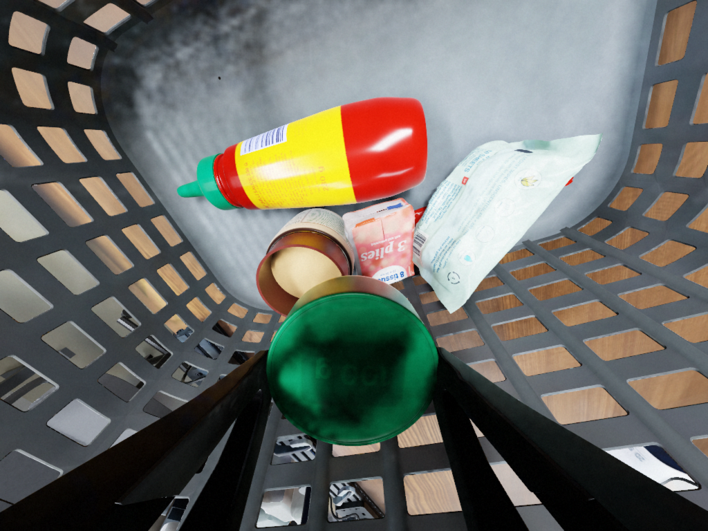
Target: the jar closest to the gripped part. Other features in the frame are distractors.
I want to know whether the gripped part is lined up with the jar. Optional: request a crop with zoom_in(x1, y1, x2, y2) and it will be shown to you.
zoom_in(200, 170, 550, 520)
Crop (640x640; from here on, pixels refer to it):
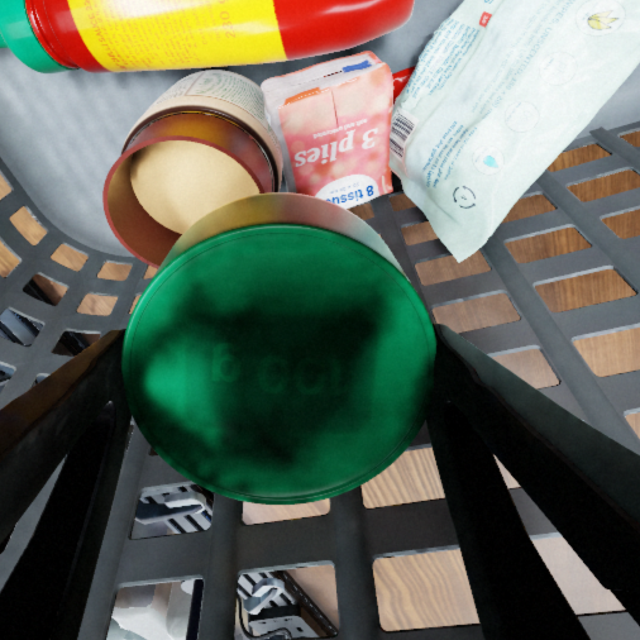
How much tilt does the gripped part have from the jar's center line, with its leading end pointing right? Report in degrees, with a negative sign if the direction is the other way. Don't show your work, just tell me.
2.5
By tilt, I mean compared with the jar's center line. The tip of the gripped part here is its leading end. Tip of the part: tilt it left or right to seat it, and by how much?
Left by 2.5°
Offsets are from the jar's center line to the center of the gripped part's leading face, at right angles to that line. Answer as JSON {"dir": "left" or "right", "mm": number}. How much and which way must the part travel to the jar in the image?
{"dir": "left", "mm": 34}
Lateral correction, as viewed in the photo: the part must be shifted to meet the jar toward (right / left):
Left
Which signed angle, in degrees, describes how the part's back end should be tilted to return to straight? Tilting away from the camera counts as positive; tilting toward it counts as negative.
+15.9°
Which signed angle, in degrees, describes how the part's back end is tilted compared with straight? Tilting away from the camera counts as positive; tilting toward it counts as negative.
-15.9°
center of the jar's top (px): (186, 212)
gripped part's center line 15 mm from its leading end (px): (280, 349)
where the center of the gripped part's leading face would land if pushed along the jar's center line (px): (283, 223)
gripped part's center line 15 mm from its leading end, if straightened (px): (278, 363)
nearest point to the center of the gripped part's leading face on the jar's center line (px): (149, 301)
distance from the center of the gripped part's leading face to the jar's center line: 35 mm
